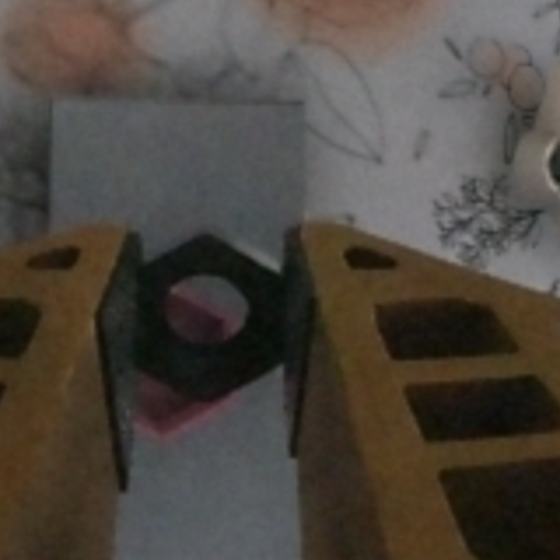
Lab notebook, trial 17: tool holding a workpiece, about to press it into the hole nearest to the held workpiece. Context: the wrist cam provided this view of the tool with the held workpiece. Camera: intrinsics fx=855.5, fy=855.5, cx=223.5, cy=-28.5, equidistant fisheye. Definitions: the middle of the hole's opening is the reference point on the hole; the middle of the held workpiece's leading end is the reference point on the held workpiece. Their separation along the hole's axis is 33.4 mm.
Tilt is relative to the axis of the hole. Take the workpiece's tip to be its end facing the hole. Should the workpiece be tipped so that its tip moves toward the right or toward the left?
Its tip should move toward the left.

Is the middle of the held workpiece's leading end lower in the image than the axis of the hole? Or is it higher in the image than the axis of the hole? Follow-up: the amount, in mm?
15.4 mm higher
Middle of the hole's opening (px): (163, 362)
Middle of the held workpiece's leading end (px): (206, 302)
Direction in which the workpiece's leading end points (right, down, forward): [0.00, 0.17, 0.98]
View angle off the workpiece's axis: 12.2°
